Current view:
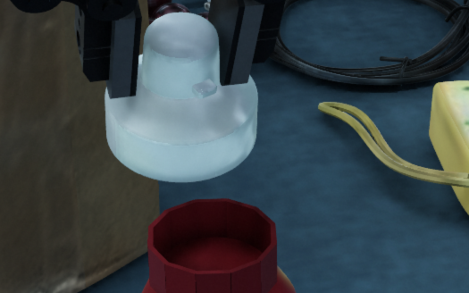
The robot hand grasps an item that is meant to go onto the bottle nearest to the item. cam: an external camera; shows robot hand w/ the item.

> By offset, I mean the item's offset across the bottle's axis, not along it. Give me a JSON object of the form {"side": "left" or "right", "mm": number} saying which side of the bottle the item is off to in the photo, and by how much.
{"side": "left", "mm": 8}

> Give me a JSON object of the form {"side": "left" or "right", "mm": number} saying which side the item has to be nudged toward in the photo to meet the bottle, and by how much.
{"side": "right", "mm": 8}

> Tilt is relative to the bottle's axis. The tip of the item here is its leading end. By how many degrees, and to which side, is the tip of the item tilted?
2° to the left

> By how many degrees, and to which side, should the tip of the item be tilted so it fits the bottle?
2° to the right

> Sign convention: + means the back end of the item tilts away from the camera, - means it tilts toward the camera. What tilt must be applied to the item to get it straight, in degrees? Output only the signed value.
+8

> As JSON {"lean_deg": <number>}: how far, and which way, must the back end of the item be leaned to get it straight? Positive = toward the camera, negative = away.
{"lean_deg": -8}

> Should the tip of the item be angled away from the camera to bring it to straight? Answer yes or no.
no

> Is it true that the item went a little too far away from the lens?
Yes
